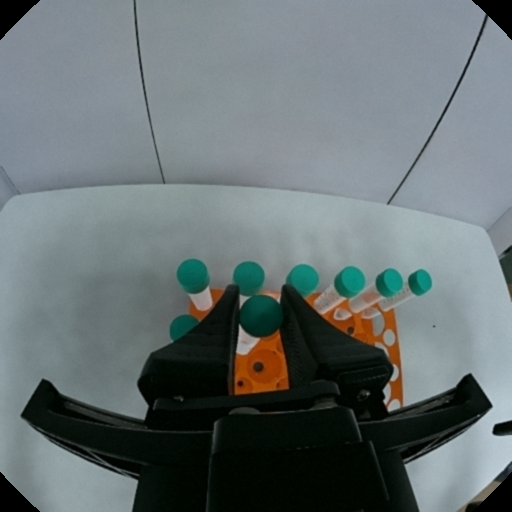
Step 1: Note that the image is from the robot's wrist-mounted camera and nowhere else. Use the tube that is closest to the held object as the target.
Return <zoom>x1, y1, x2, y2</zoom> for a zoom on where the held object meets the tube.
<zoom>210, 270, 310, 370</zoom>
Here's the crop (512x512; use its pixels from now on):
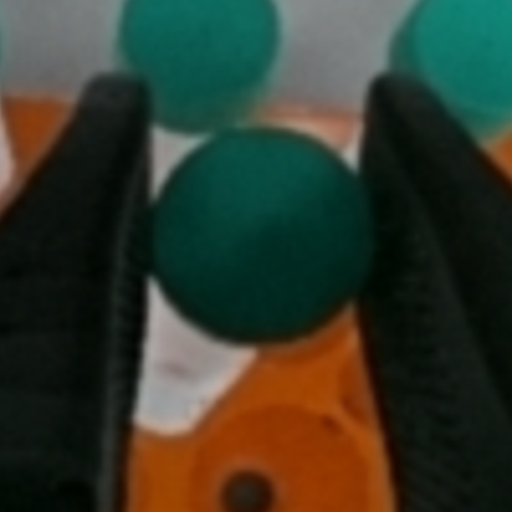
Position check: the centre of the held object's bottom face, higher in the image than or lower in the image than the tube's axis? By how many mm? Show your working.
Bottom at (257, 240), tube at (194, 314)
Gap along the axis ≈ 21.2 mm
Pushed straight on, it lands at (236, 282)
Its miss has a component of 33.5 px up in the image
Scale that way ≈ 8.58 px/mm
Offset = 33.5 / 8.58 = 3.9 mm
Answer: higher, 3.9 mm
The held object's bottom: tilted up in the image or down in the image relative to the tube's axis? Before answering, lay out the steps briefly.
Bottom at (257, 240)
10 mm back along its center line: (263, 234)
If it were straight, that would be at (270, 215)
The difference has a component of 18.7 px down in the image
At about 10.86 px/mm, that's 18.7 / 10.86 = 1.7 mm
Its tail end leans asin(1.7 / 10) = 10° that way, so its bottom points up in the image
Answer: up
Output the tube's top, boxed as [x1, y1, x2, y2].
[120, 245, 265, 387]
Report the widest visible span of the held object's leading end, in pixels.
220 px
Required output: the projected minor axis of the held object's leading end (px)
216 px
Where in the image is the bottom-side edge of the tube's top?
(193, 387)
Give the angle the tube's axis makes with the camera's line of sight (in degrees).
10°
